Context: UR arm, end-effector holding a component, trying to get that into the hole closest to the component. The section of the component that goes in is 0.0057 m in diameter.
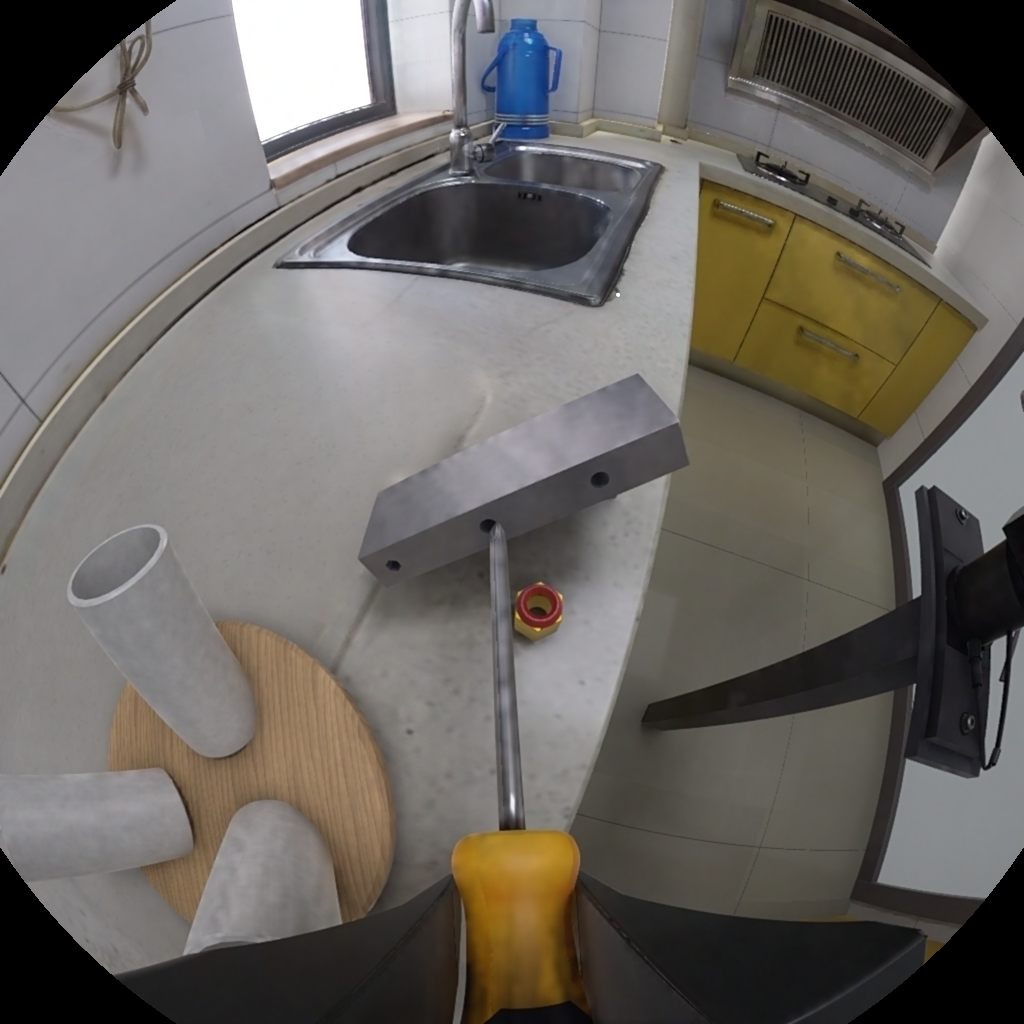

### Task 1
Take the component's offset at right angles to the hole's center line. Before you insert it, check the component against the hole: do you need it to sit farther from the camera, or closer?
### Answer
Farther
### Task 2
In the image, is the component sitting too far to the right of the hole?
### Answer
Yes
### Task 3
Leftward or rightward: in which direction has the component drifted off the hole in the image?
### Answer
Rightward
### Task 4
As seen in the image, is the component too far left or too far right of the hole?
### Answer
Too far right
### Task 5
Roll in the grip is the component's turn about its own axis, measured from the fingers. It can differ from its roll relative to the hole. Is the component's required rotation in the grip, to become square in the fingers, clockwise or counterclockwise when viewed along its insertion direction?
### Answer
Clockwise
